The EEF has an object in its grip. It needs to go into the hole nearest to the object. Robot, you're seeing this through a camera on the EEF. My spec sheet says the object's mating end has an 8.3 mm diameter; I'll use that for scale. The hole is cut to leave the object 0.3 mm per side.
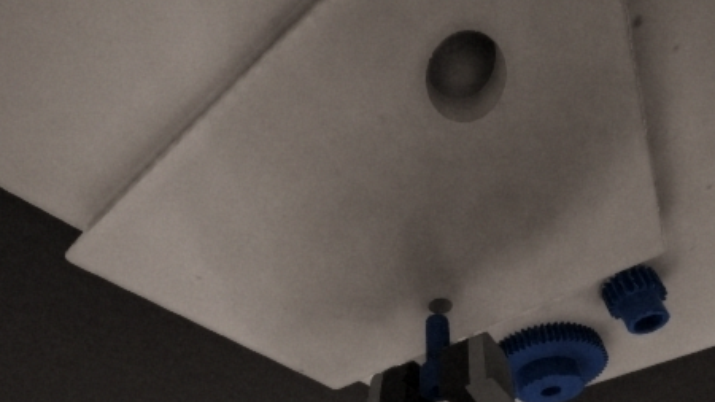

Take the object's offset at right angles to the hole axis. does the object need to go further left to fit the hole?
no
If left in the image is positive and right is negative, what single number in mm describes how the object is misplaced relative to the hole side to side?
+1.6 mm
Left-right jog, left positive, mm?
-1.6 mm
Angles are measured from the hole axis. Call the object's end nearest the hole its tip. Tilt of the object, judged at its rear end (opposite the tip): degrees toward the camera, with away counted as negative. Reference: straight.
4°
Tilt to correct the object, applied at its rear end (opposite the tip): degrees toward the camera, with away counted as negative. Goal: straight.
-4°
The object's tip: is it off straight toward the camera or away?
Away, by 4°.
